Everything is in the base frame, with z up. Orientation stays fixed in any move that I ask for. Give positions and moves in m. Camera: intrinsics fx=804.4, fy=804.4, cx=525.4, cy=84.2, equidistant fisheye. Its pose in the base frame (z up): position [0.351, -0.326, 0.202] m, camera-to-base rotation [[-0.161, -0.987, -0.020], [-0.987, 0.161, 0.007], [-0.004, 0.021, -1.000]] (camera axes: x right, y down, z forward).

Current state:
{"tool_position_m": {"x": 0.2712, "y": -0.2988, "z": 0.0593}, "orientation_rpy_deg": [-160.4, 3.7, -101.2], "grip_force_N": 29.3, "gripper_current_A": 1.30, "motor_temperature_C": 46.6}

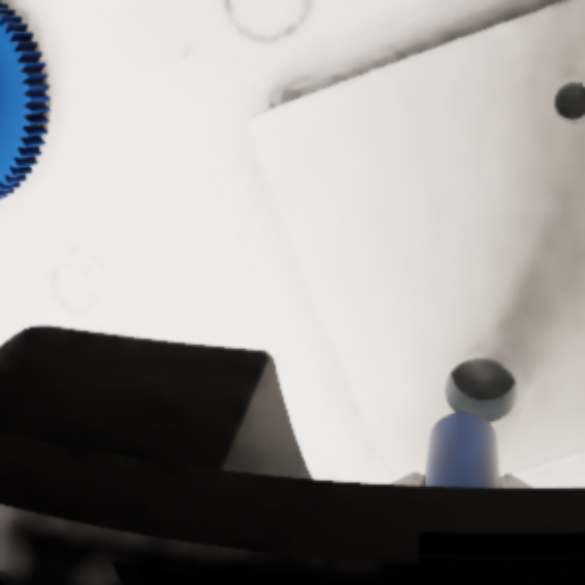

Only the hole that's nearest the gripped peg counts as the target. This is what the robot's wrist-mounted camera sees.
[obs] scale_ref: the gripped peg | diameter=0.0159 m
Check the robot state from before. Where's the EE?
{"x": 0.2712, "y": -0.2988, "z": 0.0593}

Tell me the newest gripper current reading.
1.30 A

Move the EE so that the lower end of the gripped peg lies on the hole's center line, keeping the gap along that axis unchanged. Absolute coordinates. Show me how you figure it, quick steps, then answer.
Now at {"x": 0.2712, "y": -0.2988, "z": 0.0593}
Move by {"x": 0.0073, "y": -0.0047, "z": 0.0000}
x: 0.2712 + 0.0073 = 0.2785
y: -0.2988 - 0.0047 = -0.3035
z: 0.0593 + 0.0000 = 0.0593
Answer: {"x": 0.2785, "y": -0.3035, "z": 0.0593}
